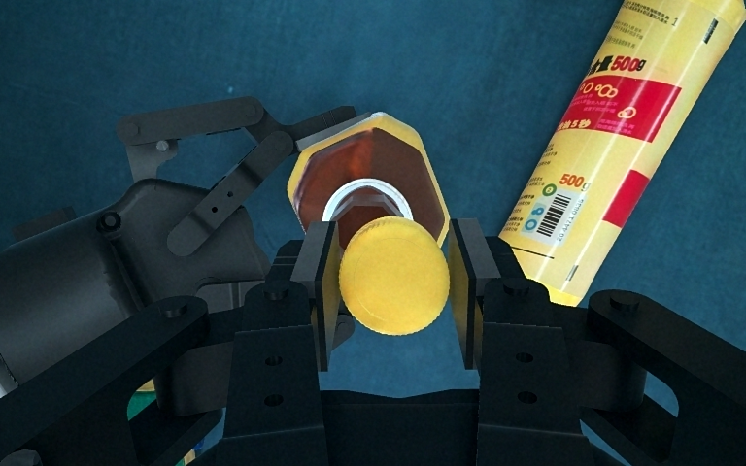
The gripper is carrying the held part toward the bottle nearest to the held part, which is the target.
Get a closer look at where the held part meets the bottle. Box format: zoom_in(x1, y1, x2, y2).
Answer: zoom_in(220, 100, 480, 360)
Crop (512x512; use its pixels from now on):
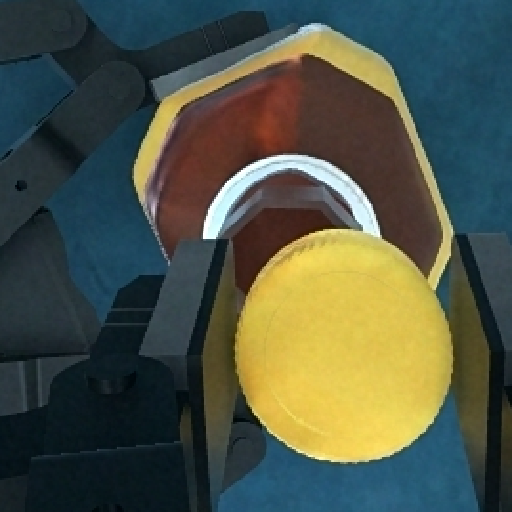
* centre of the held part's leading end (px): [344, 330]
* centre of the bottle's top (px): [289, 275]
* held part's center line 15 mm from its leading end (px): [347, 348]
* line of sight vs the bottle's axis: 13°
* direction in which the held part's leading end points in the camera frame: [0.02, -0.09, 1.00]
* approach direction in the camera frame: [0.02, -0.21, 0.98]
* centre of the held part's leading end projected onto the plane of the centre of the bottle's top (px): [343, 315]
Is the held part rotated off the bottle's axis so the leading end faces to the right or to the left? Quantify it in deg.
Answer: 0°
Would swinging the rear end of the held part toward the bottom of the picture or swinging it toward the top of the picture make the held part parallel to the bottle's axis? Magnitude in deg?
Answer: down, 7°
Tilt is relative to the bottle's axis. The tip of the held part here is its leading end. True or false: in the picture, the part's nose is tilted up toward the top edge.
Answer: False
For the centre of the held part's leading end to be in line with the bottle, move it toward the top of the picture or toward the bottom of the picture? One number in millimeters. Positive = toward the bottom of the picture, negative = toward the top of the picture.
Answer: -6.2
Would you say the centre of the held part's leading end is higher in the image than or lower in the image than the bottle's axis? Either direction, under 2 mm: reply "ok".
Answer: lower
